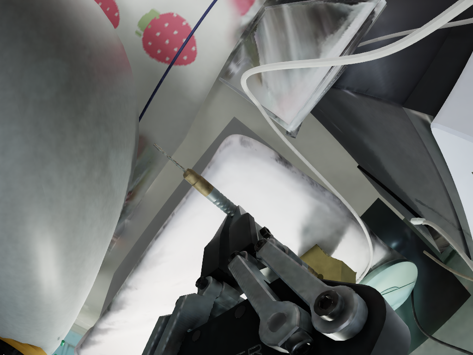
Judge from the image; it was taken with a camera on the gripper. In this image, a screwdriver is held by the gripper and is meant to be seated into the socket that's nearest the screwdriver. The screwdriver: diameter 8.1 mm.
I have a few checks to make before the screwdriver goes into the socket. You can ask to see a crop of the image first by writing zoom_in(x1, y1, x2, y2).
zoom_in(250, 240, 350, 340)
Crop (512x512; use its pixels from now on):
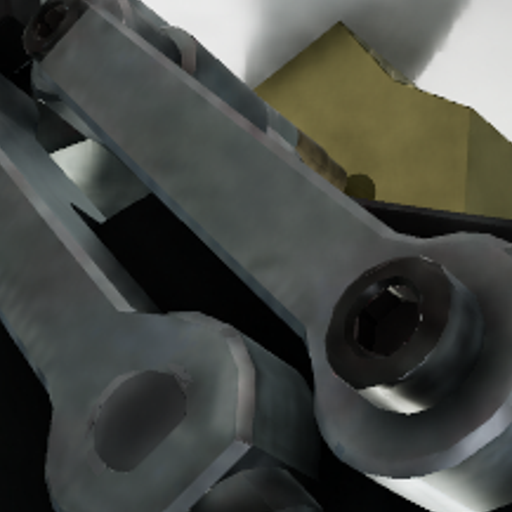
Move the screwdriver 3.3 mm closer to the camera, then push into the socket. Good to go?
No. That move goes the wrong way. Shift the screwdriver 3.3 mm farther from the camera. Then slide it straight in.
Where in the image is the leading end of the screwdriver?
(332, 186)
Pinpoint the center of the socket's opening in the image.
(352, 198)
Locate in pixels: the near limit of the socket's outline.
(369, 210)
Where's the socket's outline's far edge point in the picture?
(335, 187)
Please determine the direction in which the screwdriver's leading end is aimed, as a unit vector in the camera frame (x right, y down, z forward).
[0.69, 0.63, 0.36]
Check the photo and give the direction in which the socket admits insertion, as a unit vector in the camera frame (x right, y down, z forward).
[0.71, 0.60, 0.37]
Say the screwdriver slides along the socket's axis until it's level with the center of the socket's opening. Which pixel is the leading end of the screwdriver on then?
(363, 207)
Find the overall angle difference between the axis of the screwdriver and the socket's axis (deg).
2
